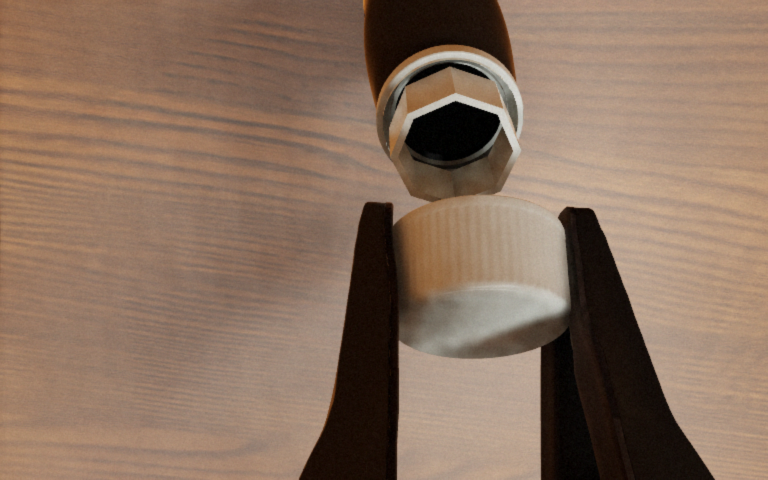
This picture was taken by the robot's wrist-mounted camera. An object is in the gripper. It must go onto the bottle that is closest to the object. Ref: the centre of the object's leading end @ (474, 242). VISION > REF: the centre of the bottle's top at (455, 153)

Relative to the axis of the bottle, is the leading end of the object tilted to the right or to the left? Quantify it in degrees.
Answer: 6° right

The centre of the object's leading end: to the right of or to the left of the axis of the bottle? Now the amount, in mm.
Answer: 0.5 mm right

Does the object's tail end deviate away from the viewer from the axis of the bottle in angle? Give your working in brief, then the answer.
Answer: If it were straight, the object would be seen about 35° from end-on
It's seen about 61° from end-on
Its tail end leans 61 - 35 = 26° away from the viewer, so its leading end points toward the viewer
Answer: yes

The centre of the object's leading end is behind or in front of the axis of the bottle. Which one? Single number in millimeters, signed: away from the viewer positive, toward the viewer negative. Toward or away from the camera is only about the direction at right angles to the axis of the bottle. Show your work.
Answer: Leading end at (474, 242), bottle at (455, 153)
Gap along the axis ≈ 22.2 mm
Pushed straight on, it lands at (462, 176)
Its miss has a component of 23.1 px away from the viewer
Scale that way ≈ 4.6 px/mm
Offset = 23.1 / 4.6 = 5.0 mm
Answer: 5.0
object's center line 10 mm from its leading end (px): (477, 295)
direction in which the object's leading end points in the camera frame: [0.00, -0.87, 0.50]
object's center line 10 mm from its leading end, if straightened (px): (481, 278)
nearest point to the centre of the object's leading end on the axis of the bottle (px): (467, 218)
